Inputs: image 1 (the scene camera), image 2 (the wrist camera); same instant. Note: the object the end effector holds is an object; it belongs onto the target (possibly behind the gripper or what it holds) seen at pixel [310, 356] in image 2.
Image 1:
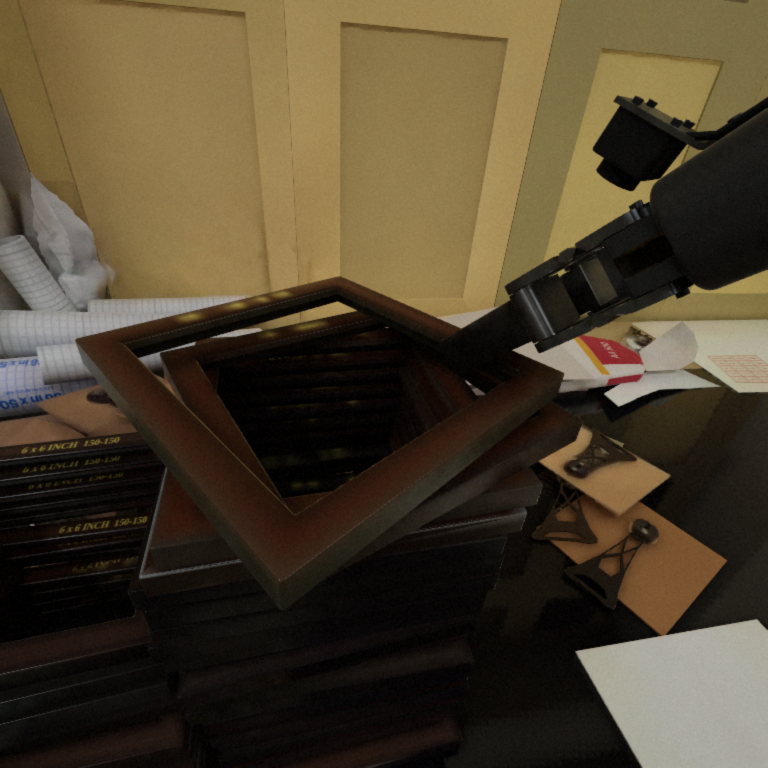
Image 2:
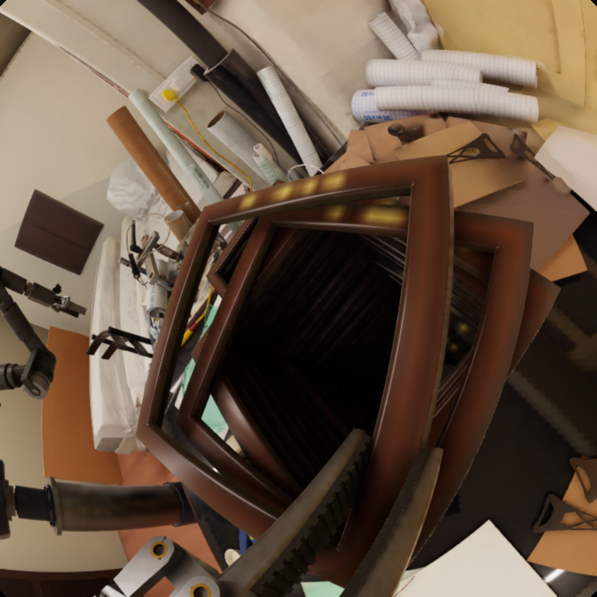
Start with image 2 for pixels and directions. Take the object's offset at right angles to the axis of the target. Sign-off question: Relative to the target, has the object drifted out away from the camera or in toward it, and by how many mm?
Out away from the camera, 22.8 mm
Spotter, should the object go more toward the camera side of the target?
Yes
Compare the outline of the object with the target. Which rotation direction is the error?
Counterclockwise
